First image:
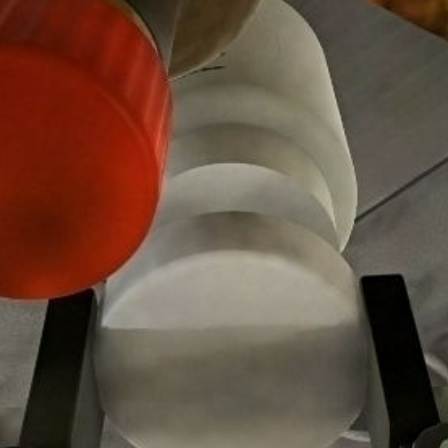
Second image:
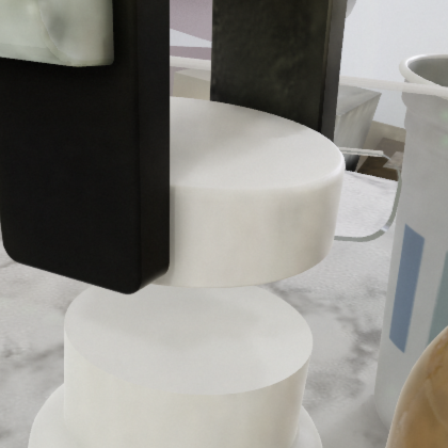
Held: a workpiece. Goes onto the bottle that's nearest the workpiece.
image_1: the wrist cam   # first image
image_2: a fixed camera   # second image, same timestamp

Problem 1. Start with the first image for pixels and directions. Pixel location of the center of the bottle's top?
[232, 262]
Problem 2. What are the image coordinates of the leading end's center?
[233, 328]
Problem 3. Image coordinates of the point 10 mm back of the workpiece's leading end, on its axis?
[234, 362]
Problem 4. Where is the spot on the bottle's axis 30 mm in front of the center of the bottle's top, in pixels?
[233, 356]
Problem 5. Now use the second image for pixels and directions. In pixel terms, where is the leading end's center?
[183, 221]
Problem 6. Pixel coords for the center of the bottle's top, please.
[191, 323]
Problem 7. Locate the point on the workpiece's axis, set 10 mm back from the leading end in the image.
[188, 158]
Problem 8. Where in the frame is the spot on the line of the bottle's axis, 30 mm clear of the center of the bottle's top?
[209, 144]
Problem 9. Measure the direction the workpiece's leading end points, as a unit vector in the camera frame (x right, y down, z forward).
[-0.13, 0.86, 0.49]
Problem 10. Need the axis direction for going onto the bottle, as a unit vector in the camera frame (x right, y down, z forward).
[-0.13, 0.86, 0.49]
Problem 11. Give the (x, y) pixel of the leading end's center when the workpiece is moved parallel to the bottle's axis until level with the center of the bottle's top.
[175, 317]
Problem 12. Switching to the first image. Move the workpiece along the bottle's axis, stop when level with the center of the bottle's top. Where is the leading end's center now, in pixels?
[232, 277]
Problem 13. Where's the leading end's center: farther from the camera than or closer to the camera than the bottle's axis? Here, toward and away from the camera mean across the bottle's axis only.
farther
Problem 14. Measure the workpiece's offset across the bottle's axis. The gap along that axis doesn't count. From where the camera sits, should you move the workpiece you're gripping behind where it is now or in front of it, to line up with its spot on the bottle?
In front
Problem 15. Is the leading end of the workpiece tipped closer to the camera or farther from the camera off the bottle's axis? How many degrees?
0 deg
